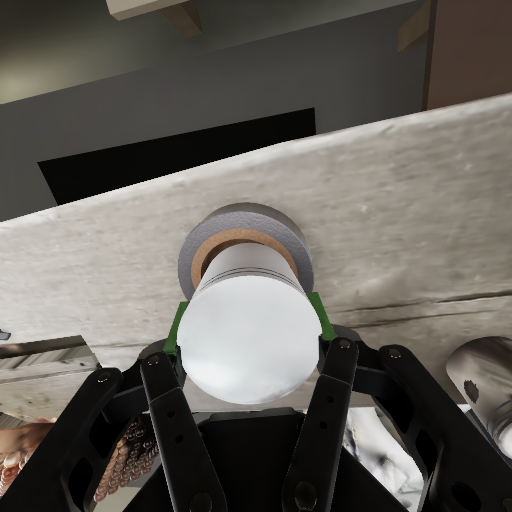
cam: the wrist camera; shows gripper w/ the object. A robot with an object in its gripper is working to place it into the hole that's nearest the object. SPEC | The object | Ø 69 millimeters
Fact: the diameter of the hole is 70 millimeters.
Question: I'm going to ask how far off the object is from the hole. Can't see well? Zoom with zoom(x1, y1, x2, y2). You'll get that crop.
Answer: zoom(140, 190, 370, 420)
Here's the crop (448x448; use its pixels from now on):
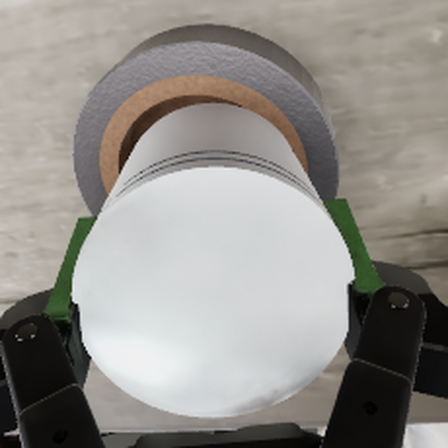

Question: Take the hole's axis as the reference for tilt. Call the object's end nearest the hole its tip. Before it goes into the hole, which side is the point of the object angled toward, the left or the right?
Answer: It's angled toward the left.

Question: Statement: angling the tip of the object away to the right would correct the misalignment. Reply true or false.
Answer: true

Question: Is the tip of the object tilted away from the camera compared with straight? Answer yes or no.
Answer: yes

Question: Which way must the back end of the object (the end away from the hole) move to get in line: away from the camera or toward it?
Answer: Away from the camera

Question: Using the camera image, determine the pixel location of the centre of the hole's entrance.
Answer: [201, 174]

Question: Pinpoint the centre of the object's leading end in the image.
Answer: [213, 189]

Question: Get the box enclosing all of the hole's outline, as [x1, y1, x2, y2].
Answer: [118, 94, 287, 243]

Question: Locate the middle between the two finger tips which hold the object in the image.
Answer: [213, 223]

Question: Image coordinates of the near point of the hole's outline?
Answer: [222, 98]

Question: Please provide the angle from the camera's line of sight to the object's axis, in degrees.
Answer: 22

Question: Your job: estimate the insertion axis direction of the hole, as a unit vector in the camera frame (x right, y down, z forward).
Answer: [0.11, -0.42, 0.90]

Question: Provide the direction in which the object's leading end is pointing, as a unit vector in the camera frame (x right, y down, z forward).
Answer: [-0.03, -0.25, 0.97]

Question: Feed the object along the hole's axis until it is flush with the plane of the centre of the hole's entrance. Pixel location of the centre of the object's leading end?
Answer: [216, 176]

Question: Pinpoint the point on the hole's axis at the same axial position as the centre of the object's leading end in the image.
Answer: [197, 187]
